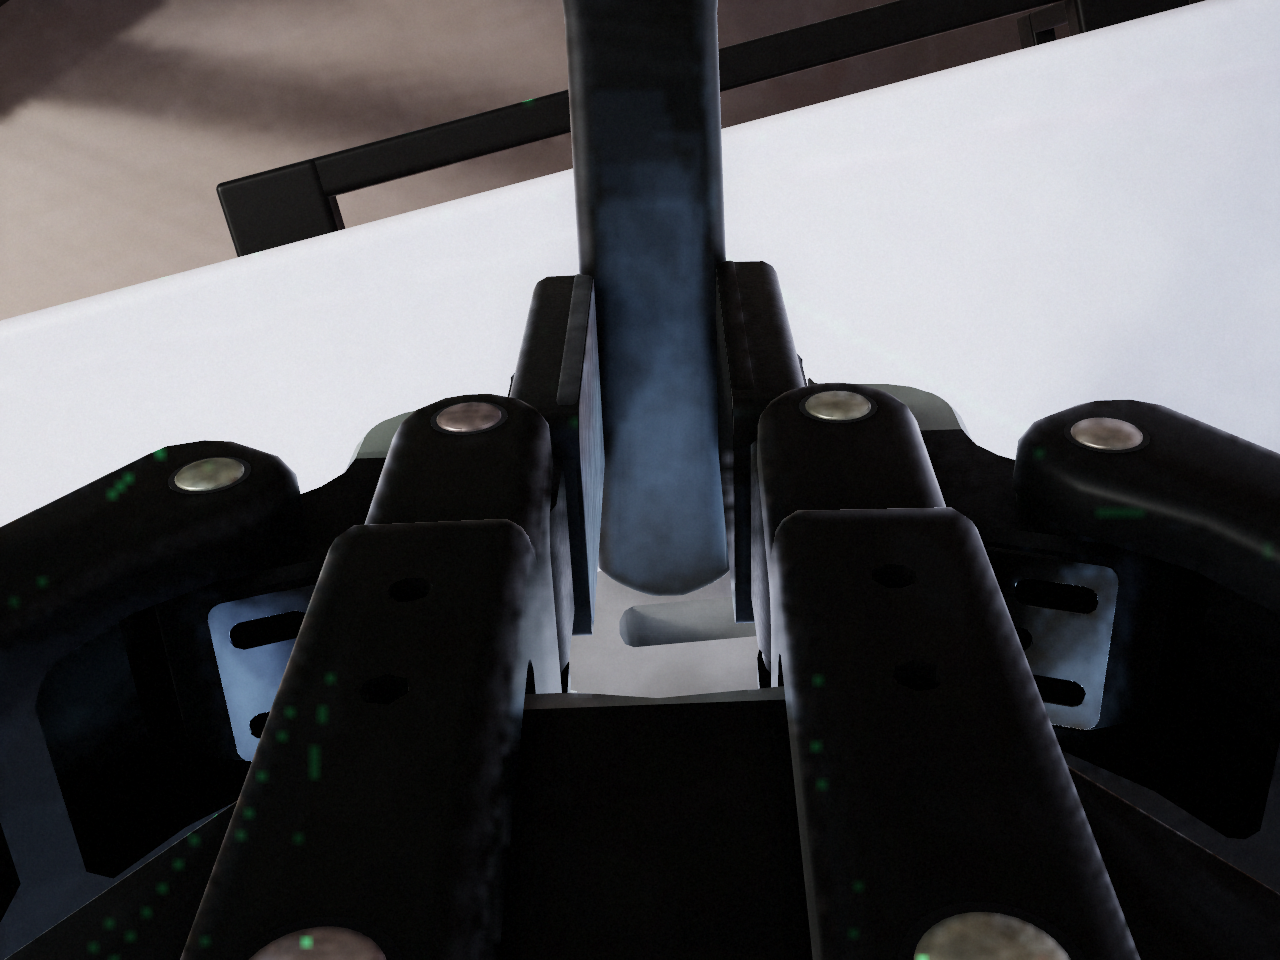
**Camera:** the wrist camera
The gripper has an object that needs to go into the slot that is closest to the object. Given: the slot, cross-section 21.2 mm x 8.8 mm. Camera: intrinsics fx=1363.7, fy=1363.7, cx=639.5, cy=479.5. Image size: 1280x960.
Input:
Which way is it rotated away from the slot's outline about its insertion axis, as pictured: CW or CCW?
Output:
CW
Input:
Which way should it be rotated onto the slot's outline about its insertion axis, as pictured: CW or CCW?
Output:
CCW
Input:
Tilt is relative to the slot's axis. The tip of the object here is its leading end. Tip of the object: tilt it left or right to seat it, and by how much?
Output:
Right by 3°
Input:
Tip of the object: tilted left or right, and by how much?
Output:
Left by 3°
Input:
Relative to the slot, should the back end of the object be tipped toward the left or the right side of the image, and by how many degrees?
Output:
Toward the left side, 3 degrees
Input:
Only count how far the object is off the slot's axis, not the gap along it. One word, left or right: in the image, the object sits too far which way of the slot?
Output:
left
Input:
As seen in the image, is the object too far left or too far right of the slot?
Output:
Too far left
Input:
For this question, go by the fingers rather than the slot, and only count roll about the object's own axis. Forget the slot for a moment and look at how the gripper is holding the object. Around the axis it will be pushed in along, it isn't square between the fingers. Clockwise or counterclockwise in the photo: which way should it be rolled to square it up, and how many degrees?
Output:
counterclockwise, 2 degrees
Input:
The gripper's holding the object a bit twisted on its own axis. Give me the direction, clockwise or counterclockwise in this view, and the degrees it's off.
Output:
Clockwise, 2°
